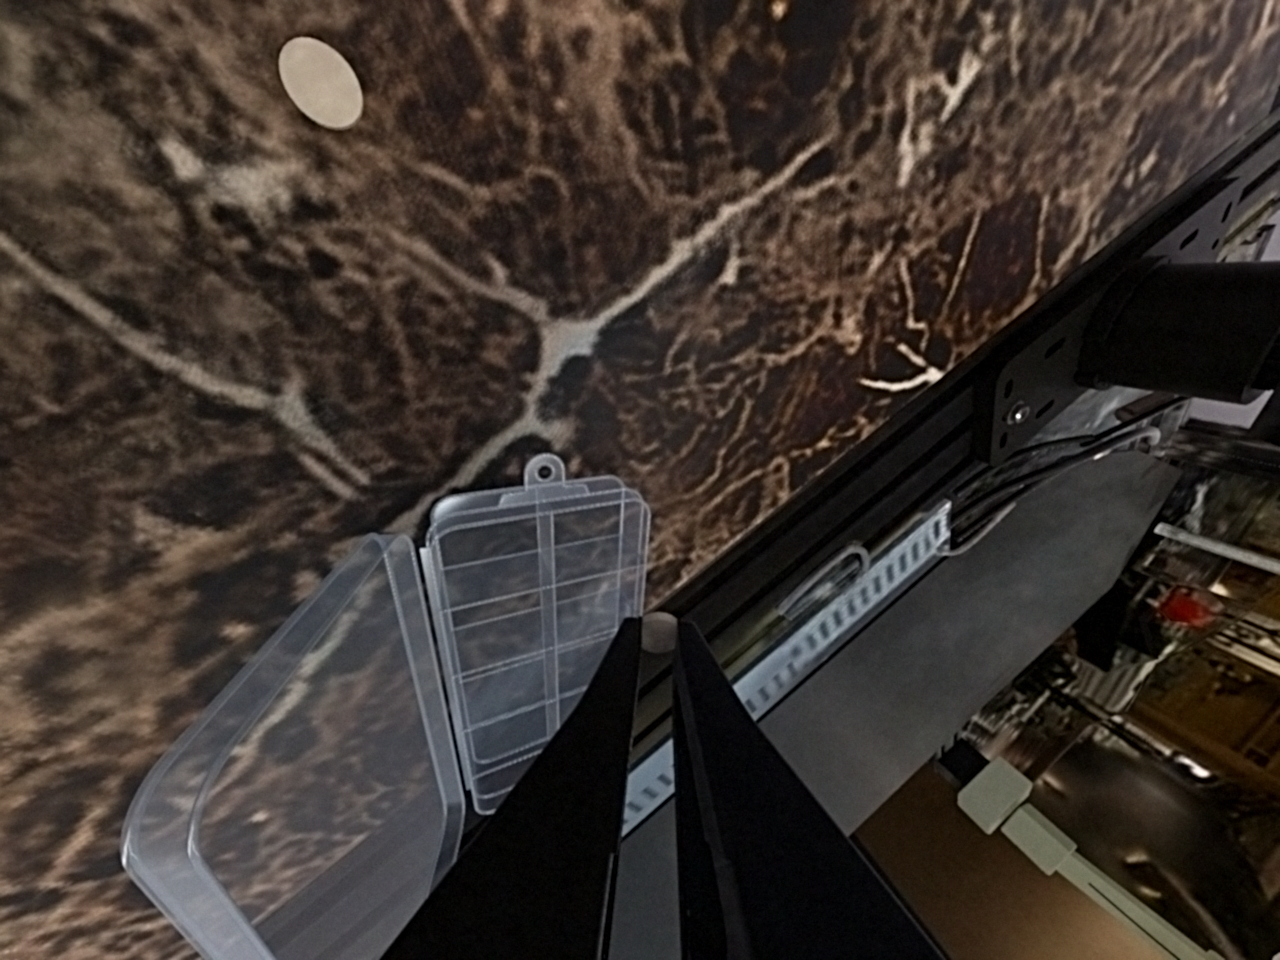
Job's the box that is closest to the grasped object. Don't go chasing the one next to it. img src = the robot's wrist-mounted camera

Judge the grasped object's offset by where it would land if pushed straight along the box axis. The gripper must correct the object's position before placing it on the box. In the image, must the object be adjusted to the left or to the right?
To the left
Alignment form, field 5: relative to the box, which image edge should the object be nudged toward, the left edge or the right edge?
Left edge
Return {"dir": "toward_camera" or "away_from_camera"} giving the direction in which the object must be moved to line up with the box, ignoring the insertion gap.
{"dir": "away_from_camera"}
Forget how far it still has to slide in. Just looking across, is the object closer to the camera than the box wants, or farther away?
closer
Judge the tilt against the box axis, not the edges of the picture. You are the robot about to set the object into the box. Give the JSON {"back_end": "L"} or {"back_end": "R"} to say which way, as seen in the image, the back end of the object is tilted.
{"back_end": "L"}
